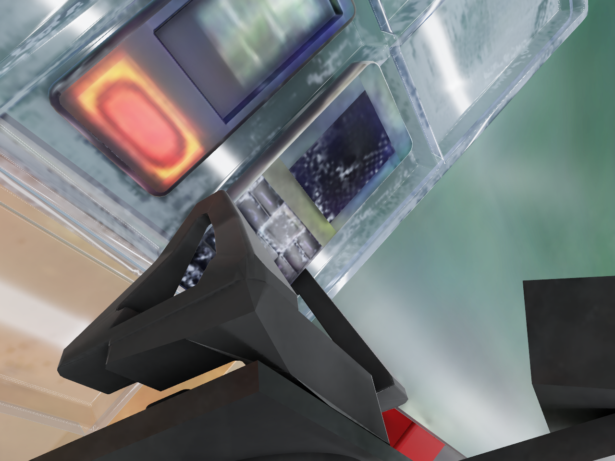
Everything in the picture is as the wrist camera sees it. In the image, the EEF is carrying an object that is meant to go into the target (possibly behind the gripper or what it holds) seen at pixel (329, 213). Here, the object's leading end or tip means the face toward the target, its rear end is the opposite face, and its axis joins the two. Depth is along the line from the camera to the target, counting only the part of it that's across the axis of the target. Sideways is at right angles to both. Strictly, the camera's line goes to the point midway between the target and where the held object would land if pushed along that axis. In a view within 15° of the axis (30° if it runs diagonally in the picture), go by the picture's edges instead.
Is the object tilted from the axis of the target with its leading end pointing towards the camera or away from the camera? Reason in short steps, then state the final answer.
If it were straight, the object would be seen about 35° from end-on
It's seen about 37° from end-on
Its rear end leans 37 - 35 = 2° away from the camera, so its leading end points towards the camera
So: Towards

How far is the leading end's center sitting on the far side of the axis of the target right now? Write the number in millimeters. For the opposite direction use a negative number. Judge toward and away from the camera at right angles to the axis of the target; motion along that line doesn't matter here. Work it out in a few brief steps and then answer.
Leading end at (292, 192), target at (329, 213)
Gap along the axis ≈ 9.1 mm
Pushed straight in, it lands at (283, 187)
Its miss has a component of 52.3 px towards the camera
Scale that way ≈ 1.52 px/mm
Offset = 52.3 / 1.52 = 34.4 mm
So: -34.4

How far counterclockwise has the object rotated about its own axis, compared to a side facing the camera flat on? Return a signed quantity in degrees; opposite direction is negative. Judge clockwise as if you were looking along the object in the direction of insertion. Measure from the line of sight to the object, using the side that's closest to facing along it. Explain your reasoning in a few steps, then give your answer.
Across its leading end, its midline runs from (199, 291) to (376, 103)
Square to the camera, that would run from (231, 305) to (356, 74)
So it's rolled about 19° clockwise
So: -19

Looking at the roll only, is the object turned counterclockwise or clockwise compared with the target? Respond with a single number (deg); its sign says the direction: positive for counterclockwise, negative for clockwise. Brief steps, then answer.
Across its leading end, its midline runs from (199, 291) to (376, 103)
Matched to the target, that would run from (198, 290) to (377, 104)
So it's rolled about 1° counterclockwise
So: 1
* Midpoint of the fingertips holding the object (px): (254, 236)
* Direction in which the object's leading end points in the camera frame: [-0.56, -0.36, 0.75]
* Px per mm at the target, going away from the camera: 1.4
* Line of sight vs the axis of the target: 41°
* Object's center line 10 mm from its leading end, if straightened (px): (303, 198)
